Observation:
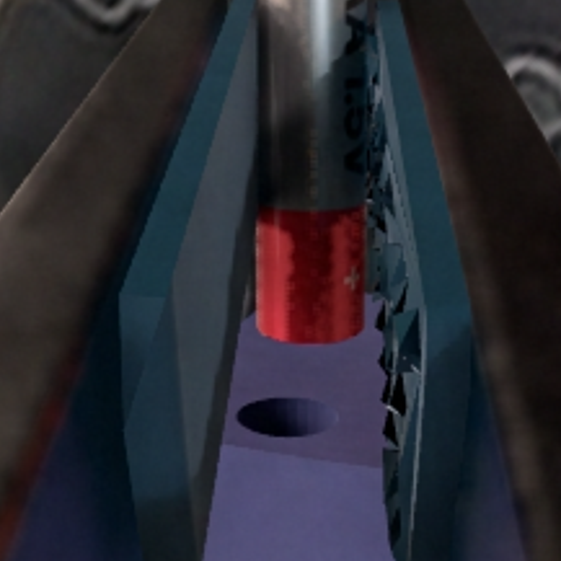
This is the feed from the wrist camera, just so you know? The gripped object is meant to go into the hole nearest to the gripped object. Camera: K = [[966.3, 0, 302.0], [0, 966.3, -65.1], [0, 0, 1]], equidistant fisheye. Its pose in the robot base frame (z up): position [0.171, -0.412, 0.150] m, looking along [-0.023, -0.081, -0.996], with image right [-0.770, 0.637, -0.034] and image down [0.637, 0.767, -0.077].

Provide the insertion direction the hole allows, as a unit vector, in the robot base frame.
[0.65, 0.76, 0.00]

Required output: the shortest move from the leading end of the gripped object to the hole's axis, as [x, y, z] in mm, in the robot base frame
[2.0, -1.7, -9.0]

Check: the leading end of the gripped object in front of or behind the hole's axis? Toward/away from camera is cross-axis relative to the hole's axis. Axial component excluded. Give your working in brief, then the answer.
Leading end at x=310, y=339, hole at x=287, y=416
Gap along the axis ≈ 12.3 mm
Pushed straight in, it lands at x=309, y=452
Its miss has a component of 35.8 px toward the viewer
Scale that way ≈ 3.96 px/mm
Offset = 35.8 / 3.96 = 9.0 mm
Answer: in front

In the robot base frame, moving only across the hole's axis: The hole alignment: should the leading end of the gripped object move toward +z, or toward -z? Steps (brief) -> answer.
Move to the right ≈ -2.3 mm, along [-0.76, 0.65, -0.03]
Move away from the viewer ≈ 9.0 mm, along [0.03, -0.02, -1.00]
z: -2.3 × -0.03 + 9.0 × -1.0 = -8.9 mm
Answer: -z
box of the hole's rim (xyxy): [236, 397, 338, 437]
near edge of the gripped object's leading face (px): x=311, y=358
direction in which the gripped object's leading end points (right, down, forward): [0.00, 1.00, -0.07]
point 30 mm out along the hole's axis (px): x=290, y=146
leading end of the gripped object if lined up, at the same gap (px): x=288, y=311
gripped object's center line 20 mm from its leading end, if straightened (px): x=313, y=136
